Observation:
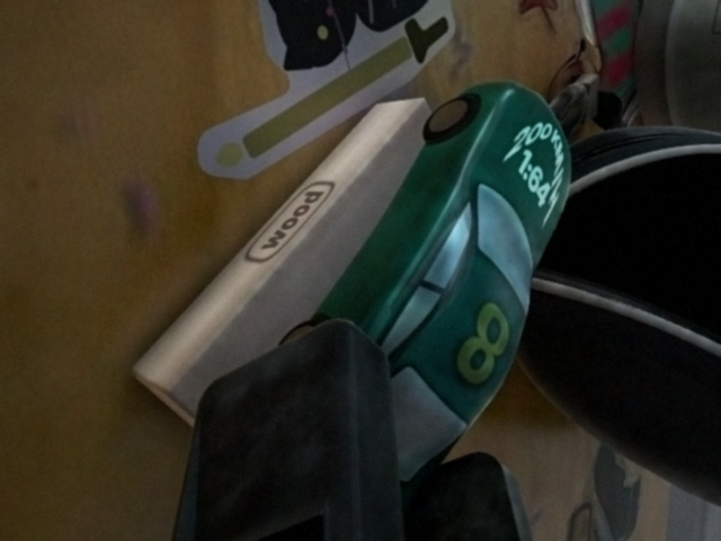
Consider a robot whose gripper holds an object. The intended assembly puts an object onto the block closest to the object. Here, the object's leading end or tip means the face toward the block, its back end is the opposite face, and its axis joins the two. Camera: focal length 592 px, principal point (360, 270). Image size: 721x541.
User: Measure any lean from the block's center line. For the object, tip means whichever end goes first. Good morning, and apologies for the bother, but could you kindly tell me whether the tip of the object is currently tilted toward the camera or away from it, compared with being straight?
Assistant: Away
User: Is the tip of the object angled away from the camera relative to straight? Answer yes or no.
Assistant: yes
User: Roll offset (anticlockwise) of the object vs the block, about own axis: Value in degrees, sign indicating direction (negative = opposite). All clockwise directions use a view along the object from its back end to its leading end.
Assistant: 6
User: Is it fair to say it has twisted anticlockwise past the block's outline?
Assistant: Yes
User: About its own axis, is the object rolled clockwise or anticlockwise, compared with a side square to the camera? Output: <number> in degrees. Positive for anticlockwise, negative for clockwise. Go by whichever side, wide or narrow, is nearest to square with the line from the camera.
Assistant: -32
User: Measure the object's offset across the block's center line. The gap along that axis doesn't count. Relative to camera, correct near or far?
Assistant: Far
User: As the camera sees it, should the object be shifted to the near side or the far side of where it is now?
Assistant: the far side
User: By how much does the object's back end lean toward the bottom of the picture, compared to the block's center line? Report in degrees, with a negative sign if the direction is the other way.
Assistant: -1
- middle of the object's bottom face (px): (399, 280)
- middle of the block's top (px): (348, 270)
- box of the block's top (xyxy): [162, 94, 470, 477]
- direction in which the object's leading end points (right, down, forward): [-0.66, -0.08, 0.75]
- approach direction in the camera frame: [-0.68, -0.11, 0.73]
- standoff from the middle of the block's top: 19 mm
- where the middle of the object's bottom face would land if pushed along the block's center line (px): (325, 268)
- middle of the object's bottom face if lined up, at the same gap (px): (422, 282)
